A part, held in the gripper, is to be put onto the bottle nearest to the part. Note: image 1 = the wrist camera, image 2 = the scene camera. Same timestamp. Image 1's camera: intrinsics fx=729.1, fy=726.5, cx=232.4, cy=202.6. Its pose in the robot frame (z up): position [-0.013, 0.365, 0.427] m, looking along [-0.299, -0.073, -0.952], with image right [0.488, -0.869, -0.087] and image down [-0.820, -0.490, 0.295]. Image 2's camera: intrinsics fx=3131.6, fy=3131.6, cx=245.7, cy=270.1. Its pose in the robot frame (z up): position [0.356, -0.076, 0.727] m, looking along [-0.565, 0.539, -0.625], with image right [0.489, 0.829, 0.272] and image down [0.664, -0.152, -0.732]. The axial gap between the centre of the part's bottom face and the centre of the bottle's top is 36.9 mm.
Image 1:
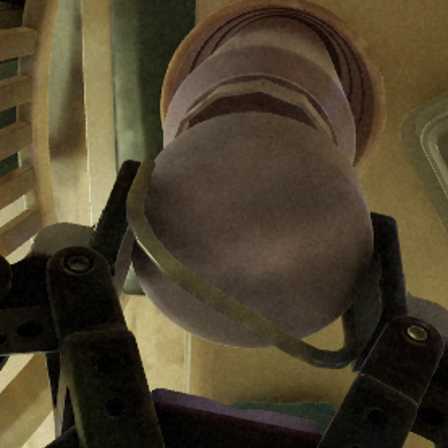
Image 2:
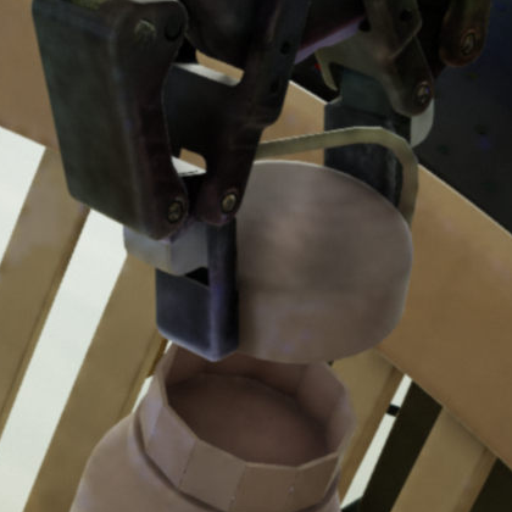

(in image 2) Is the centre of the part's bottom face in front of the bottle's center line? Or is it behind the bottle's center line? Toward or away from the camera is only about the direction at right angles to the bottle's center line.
in front
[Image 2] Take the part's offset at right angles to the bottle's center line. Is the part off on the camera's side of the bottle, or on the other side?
the camera's side
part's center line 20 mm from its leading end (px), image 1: (249, 257)
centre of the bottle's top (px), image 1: (251, 172)
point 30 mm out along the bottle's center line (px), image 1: (244, 200)
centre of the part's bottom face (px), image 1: (252, 218)
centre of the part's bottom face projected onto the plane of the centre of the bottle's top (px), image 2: (243, 394)
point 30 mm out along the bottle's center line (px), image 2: (290, 309)
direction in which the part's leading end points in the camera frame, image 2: [-0.11, 0.79, 0.60]
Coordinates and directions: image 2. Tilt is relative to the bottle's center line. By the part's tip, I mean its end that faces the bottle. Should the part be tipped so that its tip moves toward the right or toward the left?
Its tip should move toward the left.
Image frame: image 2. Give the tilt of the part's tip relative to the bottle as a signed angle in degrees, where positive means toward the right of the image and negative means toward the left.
+10°
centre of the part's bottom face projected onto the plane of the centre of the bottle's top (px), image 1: (259, 180)
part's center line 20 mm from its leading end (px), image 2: (294, 223)
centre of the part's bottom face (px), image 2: (284, 288)
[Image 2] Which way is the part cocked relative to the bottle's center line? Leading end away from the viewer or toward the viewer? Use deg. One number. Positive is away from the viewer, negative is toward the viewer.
-1
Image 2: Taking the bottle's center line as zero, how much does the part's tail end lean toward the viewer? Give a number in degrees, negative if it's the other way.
-1
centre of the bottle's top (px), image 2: (257, 395)
